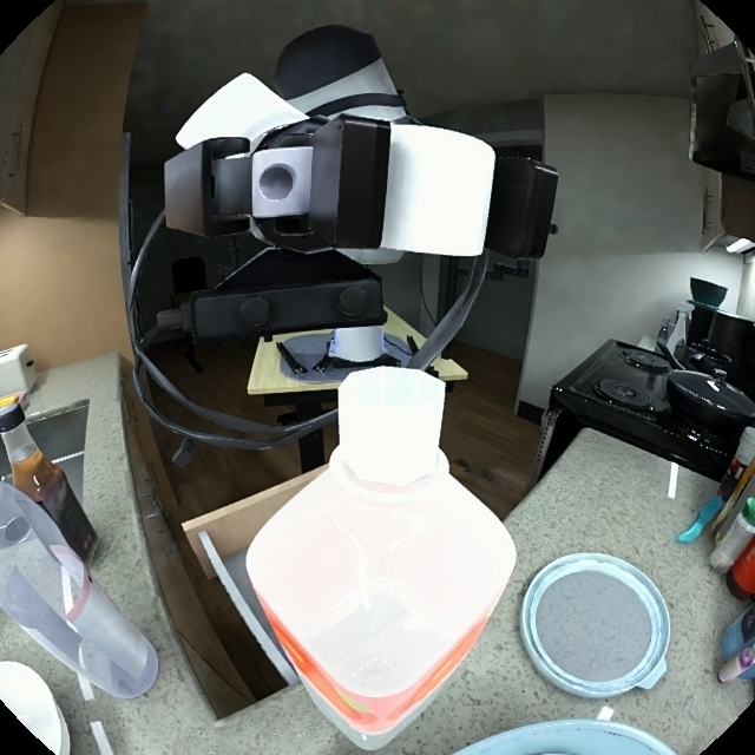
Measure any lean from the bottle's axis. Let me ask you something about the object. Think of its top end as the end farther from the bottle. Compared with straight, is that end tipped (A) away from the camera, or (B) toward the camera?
B
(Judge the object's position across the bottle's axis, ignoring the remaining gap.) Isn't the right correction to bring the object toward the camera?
Yes
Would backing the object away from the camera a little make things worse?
Yes
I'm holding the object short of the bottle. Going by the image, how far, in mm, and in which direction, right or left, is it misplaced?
2.3 mm, right
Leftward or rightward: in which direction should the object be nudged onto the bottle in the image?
Leftward
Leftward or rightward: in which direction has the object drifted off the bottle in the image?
Rightward
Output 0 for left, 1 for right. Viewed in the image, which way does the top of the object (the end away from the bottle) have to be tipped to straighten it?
0
